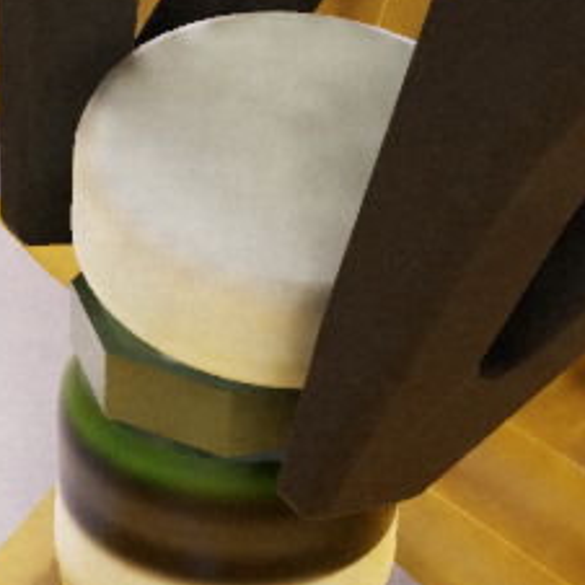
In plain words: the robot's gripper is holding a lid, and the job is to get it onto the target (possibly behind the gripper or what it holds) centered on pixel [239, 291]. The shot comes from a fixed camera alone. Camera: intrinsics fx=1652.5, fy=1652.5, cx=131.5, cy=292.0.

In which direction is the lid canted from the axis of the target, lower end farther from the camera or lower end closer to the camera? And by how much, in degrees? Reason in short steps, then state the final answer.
If it were straight, the lid would be seen about 59° from end-on
It's seen about 47° from end-on
Its upper end leans 59 - 47 = 12° closer to the camera, so its lower end points farther from the camera
=> Farther, 12°

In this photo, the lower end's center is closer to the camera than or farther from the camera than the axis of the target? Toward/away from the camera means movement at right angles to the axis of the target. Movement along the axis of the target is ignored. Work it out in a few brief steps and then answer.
Lower end at (286, 229), target at (239, 291)
Gap along the axis ≈ 7.9 mm
Pushed straight on, it lands at (280, 315)
Its miss has a component of 22.0 px closer to the camera
Scale that way ≈ 6.88 px/mm
Offset = 22.0 / 6.88 = 3.2 mm
=> Closer

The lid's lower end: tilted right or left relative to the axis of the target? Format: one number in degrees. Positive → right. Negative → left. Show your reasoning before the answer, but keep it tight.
Lower end at (286, 229)
10 mm back along its center line: (300, 128)
If it were straight, that would be at (294, 111)
The difference has a component of 7.0 px right
At about 13.9 px/mm, that's 7.0 / 13.9 = 0.5 mm
Its upper end leans asin(0.5 / 10) = 3° that way, so its lower end points left
=> -3

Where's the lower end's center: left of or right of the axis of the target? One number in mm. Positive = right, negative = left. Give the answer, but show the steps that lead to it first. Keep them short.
Lower end at (286, 229), target at (239, 291)
Gap along the axis ≈ 7.9 mm
Pushed straight on, it lands at (280, 315)
Its miss has a component of 42.5 px right
Scale that way ≈ 12.6 px/mm
Offset = 42.5 / 12.6 = 3.4 mm
=> 3.4

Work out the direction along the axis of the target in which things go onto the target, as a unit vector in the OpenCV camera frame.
[-0.01, 0.84, 0.54]

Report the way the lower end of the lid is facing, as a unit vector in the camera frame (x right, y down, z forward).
[-0.04, 0.70, 0.72]

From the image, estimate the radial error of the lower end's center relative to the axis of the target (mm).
4.6 mm
